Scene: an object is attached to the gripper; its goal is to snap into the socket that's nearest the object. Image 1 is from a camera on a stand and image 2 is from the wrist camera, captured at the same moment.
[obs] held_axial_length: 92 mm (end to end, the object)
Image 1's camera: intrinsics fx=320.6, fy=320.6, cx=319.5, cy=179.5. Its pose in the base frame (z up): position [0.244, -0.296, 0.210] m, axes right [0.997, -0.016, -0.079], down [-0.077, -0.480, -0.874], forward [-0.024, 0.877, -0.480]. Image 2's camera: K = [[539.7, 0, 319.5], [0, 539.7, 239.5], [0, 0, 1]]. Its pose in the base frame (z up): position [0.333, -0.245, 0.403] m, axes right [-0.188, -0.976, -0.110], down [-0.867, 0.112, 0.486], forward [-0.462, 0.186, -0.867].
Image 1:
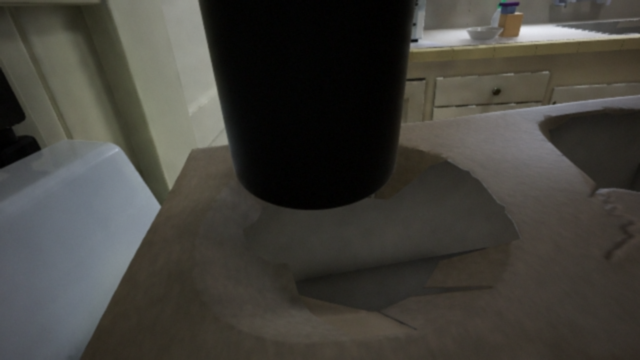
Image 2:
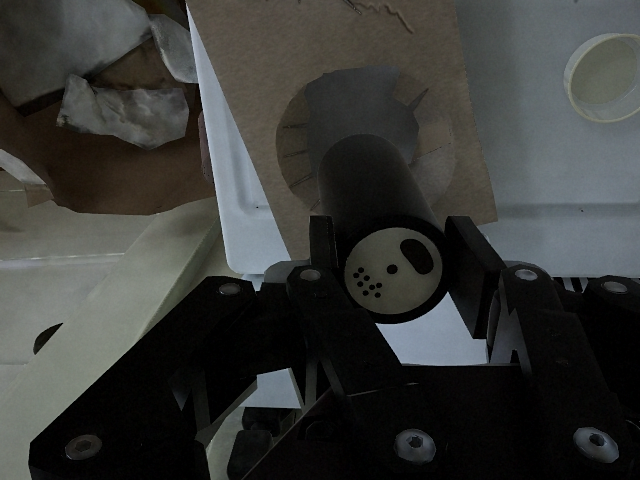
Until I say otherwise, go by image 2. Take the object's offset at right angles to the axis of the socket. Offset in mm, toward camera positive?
-7.4 mm
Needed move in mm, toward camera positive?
7.4 mm
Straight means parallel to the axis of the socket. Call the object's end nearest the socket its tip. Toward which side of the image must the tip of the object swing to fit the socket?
Right
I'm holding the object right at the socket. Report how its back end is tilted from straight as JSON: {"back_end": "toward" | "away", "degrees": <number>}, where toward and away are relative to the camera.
{"back_end": "toward", "degrees": 4.9}
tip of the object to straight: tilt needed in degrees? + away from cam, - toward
-4.9°
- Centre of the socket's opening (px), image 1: (345,203)
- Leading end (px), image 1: (315,158)
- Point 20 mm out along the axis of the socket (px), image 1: (342,134)
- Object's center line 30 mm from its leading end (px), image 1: (309,34)
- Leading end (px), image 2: (361,176)
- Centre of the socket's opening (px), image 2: (364,151)
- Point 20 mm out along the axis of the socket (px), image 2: (363,167)
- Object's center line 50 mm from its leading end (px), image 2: (375,219)
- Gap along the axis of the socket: 13.1 mm
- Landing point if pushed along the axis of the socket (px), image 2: (363,166)
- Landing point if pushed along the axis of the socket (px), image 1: (319,201)
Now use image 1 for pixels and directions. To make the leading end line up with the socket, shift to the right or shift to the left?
Right
